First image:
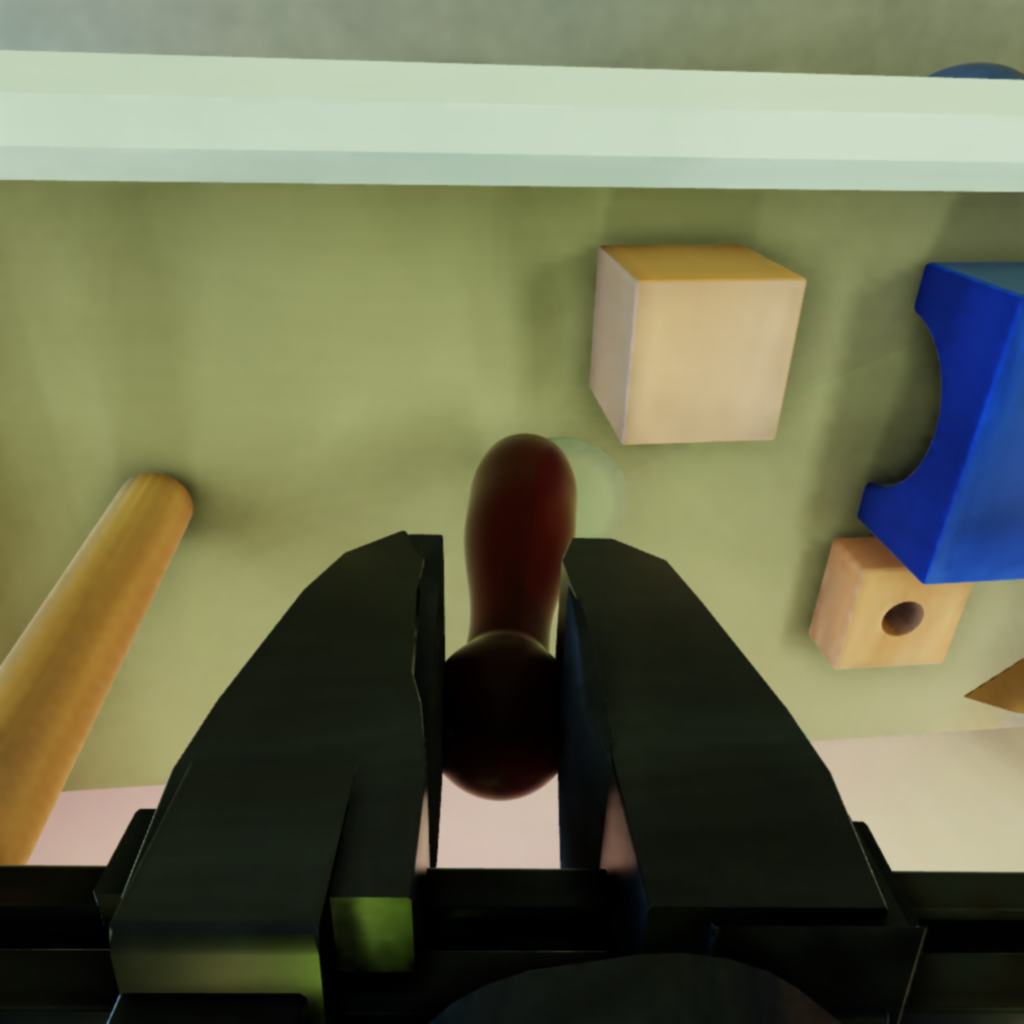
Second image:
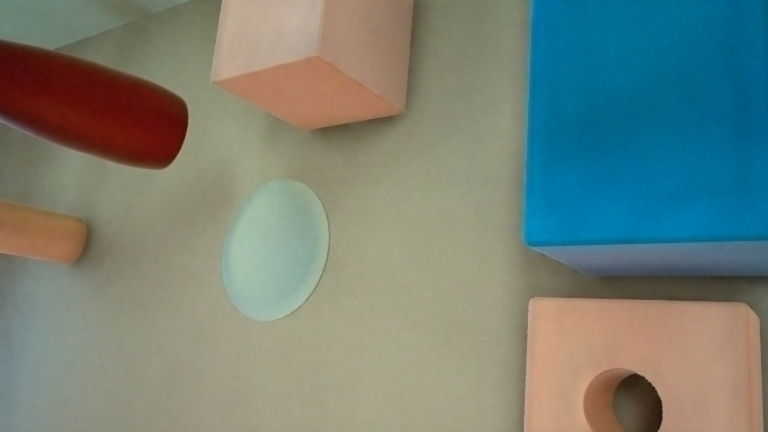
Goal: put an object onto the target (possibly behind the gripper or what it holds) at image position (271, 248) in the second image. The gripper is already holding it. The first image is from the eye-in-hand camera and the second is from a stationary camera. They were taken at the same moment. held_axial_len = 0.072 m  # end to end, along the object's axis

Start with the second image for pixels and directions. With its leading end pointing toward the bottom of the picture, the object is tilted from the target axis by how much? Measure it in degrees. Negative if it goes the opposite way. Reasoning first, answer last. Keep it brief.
Leading end at (169, 133)
30 mm back along its center line: (22, 86)
If it were straight, that would be at (34, 80)
The difference has a component of 7.8 px toward the bottom of the picture
At about 5.38 px/mm, that's 7.8 / 5.38 = 1.4 mm
Its rear end leans asin(1.4 / 30) = 3° that way, so its leading end points toward the top of the picture
=> -3
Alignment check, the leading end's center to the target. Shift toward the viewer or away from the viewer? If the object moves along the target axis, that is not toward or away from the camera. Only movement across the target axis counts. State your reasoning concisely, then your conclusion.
The second image: leading end at (169, 133), target at (271, 248)
The first image: leading end at (525, 473), target at (555, 506)
Let g be the gap along the axis, d the offset away from the second image's camera, and s the offset downward in the second image
s ≈ -17.4 mm
In the second image it looks 28.1 mm out along the axis: 0.71 g + 0.7 d + 0.06 s = 28.1
In the first image it looks -7.4 mm out along the axis: 0.51 g - 0.49 d + 0.71 s = -7.4
Solving: g = 25.2 mm, d = 16.1 mm
=> Toward
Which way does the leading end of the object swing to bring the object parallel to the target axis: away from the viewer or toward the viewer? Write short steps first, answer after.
If it were straight, the object would be seen about 57° from end-on
It's seen about 66° from end-on
Its rear end leans 66 - 57 = 9° away from the viewer, so its leading end points toward the viewer
=> Away
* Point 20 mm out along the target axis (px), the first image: (570, 553)
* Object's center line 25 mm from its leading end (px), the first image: (518, 544)
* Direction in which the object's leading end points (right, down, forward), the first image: [0.06, -0.49, 0.87]
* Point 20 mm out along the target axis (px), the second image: (205, 230)
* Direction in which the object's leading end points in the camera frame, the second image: [0.69, 0.21, 0.69]
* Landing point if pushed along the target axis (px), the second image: (251, 166)
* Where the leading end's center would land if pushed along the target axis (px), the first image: (511, 421)
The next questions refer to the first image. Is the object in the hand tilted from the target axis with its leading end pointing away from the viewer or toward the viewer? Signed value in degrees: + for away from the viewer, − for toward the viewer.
+3
